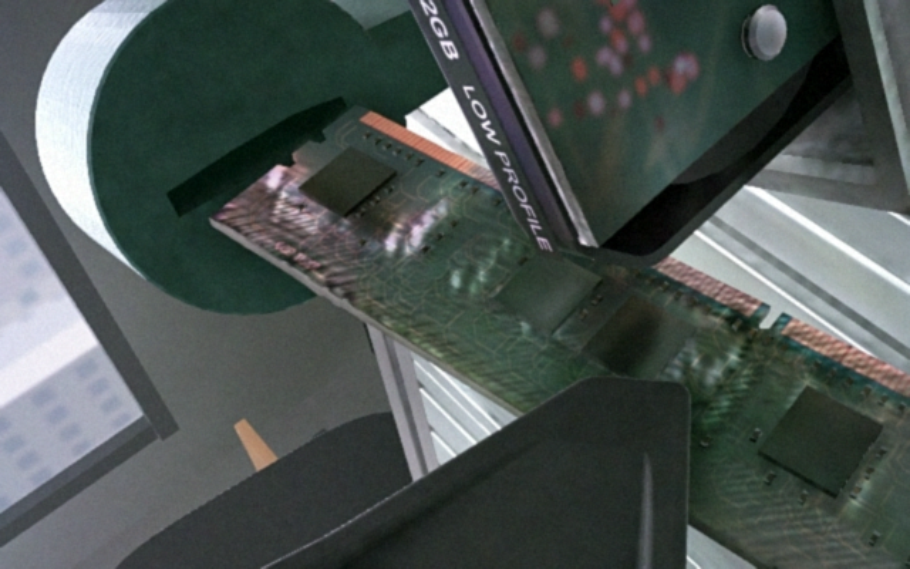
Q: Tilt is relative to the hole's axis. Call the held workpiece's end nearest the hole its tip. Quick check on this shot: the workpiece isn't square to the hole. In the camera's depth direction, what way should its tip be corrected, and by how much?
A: Away from the camera, 27°

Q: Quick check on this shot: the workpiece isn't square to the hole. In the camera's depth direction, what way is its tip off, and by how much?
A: Toward the camera, 27°

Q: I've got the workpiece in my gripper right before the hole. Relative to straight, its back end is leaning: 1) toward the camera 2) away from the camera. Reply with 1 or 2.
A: 2

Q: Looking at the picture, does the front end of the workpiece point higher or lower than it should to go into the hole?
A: higher

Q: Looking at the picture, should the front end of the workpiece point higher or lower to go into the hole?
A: lower
